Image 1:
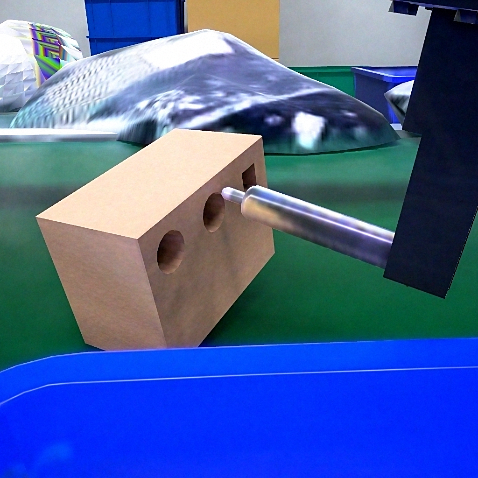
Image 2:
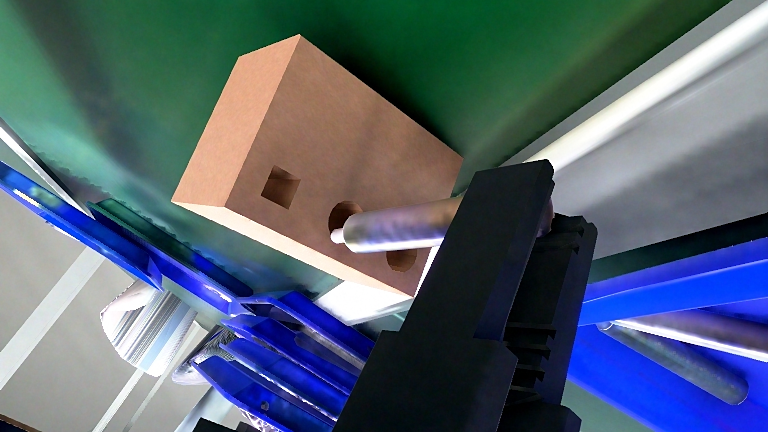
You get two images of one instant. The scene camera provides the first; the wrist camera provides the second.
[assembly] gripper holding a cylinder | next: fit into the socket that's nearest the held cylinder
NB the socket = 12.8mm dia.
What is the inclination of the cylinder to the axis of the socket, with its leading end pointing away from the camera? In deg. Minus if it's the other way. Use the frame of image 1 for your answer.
-5
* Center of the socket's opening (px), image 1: (214, 212)
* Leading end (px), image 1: (223, 191)
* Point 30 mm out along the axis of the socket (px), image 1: (301, 227)
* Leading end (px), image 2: (334, 236)
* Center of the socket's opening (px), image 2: (346, 222)
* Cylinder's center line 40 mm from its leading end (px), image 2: (444, 222)
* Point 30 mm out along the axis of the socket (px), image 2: (416, 230)
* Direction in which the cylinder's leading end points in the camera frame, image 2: [-0.69, 0.11, 0.71]
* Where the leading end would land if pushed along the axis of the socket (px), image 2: (329, 235)
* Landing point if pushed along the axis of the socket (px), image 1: (217, 191)
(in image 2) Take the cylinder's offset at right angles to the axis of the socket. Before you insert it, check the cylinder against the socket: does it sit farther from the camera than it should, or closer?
Closer
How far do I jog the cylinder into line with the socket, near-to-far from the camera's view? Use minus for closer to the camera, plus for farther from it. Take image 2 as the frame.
+5.2 mm
